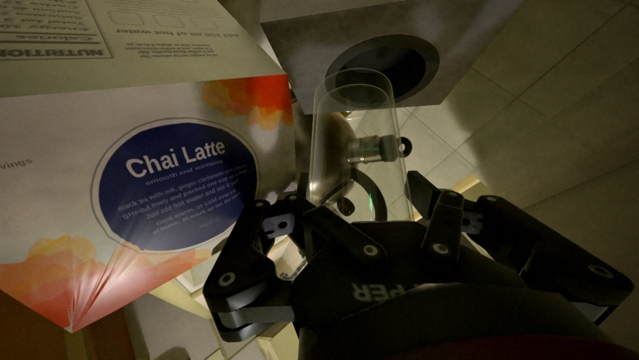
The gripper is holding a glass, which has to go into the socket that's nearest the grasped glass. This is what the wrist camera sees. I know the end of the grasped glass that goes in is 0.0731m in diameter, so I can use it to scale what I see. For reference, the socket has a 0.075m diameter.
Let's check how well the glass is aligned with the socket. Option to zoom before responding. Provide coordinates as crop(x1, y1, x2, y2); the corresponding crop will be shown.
crop(190, 0, 510, 320)
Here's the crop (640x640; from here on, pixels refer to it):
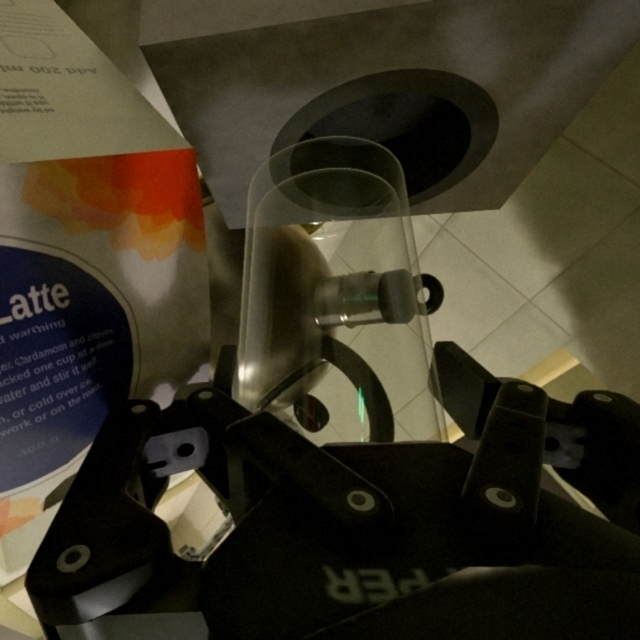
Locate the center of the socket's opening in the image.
(375, 162)
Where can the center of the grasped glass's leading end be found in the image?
(323, 185)
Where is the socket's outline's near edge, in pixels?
(380, 94)
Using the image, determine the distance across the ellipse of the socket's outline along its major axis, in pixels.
185
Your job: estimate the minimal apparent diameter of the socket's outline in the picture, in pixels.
108
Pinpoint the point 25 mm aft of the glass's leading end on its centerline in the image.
(325, 236)
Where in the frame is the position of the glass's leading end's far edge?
(328, 221)
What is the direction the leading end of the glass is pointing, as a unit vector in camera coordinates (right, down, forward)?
[-0.02, -0.98, 0.17]
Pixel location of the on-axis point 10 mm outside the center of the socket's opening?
(376, 182)
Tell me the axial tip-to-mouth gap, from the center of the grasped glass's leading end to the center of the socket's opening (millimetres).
6.4
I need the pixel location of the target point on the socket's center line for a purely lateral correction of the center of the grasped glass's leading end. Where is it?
(375, 175)
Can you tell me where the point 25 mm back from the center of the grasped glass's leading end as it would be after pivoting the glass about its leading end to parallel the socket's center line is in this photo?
(324, 236)
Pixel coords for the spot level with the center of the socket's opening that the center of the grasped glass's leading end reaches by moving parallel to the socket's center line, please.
(322, 172)
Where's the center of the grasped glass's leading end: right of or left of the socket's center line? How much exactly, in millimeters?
23.1 mm left
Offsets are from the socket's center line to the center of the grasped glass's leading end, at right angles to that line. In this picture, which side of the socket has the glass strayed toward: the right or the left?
It has strayed toward the left.
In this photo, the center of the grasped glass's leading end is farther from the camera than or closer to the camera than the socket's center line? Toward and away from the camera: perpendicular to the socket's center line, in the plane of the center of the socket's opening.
farther
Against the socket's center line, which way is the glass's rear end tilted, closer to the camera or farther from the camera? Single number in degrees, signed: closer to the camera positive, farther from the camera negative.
1
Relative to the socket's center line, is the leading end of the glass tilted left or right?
left
